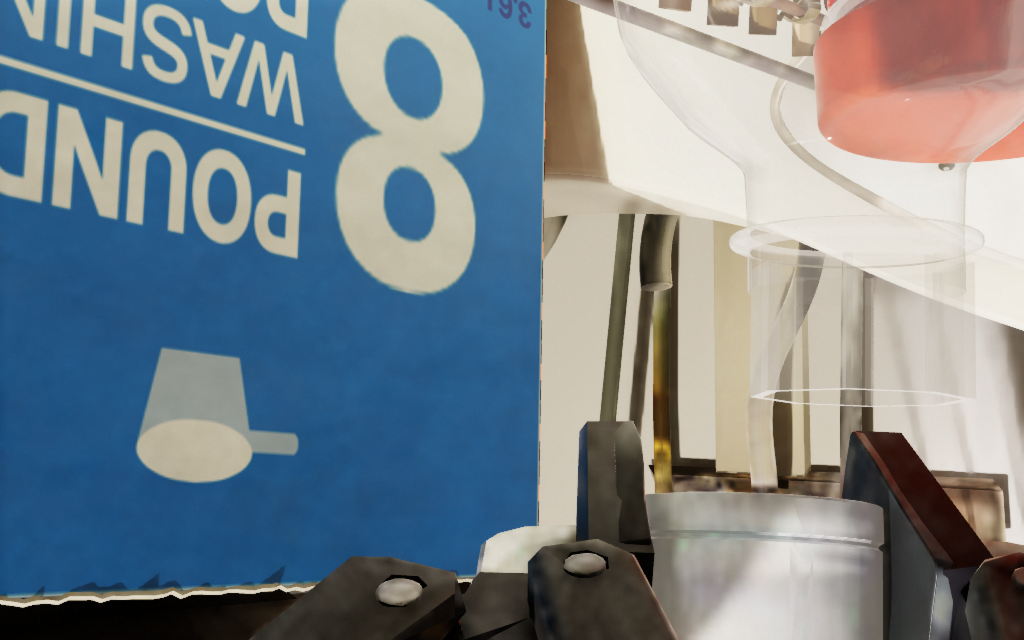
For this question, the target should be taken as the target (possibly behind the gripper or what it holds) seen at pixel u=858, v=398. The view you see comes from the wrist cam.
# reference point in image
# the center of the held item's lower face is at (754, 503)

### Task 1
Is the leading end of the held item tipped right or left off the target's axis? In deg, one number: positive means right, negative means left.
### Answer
-0.5
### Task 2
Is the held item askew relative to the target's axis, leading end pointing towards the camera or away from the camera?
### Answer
Away
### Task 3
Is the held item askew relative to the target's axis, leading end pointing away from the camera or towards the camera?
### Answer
Away
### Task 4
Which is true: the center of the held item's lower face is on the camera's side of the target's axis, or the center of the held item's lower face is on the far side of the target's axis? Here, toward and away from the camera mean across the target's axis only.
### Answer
Far side
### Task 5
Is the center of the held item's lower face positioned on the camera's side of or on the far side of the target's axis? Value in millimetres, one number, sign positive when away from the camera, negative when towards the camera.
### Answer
3
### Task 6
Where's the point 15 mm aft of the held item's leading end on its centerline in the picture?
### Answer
(753, 627)
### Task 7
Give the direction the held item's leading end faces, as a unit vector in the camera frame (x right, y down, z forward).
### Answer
[0.05, -0.97, 0.22]
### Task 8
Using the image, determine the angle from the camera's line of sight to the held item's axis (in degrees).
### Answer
85.2°
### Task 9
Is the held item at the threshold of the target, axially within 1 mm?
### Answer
No
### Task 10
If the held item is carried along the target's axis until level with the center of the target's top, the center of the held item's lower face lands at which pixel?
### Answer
(755, 398)
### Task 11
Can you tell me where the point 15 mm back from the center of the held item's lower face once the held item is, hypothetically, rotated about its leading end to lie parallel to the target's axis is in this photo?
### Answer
(752, 626)
